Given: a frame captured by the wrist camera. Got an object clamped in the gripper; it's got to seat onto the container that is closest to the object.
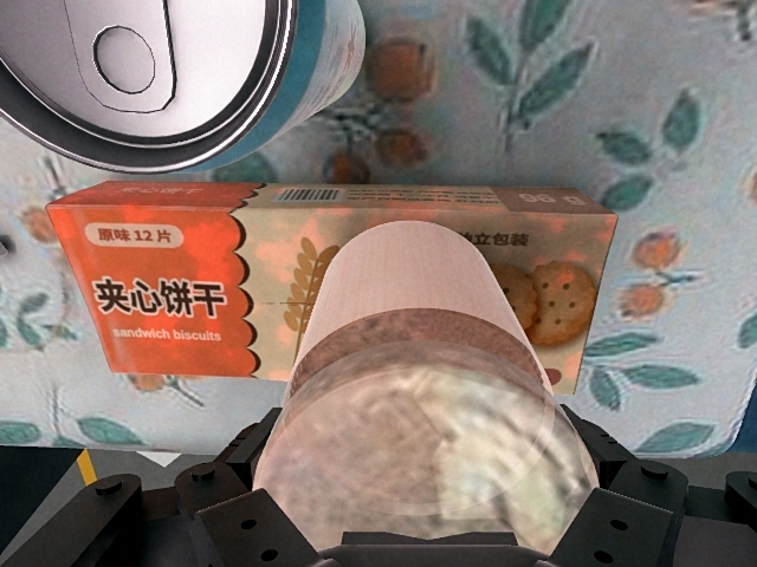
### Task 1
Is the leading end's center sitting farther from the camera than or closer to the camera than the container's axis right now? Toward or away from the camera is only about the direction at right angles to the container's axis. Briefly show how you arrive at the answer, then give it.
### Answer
Leading end at [420, 483], container at [416, 419]
Gap along the axis ≈ 18.8 mm
Pushed straight on, it lands at [416, 430]
Its miss has a component of 10.6 px farther from the camera
Scale that way ≈ 2.57 px/mm
Offset = 10.6 / 2.57 = 4.1 mm
=> farther

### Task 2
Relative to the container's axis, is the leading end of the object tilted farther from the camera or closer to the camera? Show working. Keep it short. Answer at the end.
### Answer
If it were straight, the object would be seen about 51° from end-on
It's seen about 42° from end-on
Its rear end leans 51 - 42 = 9° closer to the camera, so its leading end points farther from the camera
=> farther

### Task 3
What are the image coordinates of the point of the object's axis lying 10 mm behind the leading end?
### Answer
[422, 514]

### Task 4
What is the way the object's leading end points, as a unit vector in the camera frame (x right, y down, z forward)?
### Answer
[0.04, -0.30, 0.95]

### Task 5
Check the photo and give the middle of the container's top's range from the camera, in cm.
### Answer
13.6 cm

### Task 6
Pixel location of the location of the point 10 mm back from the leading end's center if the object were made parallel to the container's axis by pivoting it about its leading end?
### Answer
[423, 519]
